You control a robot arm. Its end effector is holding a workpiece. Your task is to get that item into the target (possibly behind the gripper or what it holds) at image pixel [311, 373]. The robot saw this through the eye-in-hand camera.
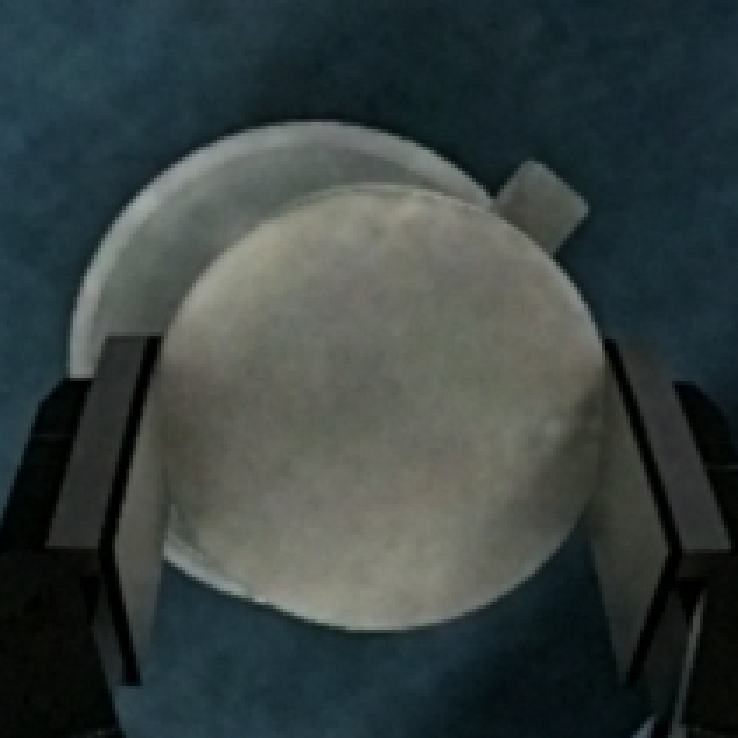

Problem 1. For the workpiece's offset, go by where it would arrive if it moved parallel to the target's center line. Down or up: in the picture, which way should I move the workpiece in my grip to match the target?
down
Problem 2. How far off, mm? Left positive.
-9.1 mm
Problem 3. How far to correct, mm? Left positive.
9.1 mm
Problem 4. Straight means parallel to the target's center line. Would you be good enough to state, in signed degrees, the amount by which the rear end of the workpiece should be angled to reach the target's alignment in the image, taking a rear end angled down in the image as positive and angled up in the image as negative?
-7°
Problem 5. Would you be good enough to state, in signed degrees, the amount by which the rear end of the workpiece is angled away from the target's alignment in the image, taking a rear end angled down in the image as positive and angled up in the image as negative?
+7°
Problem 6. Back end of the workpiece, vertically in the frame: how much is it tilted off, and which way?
7°, down
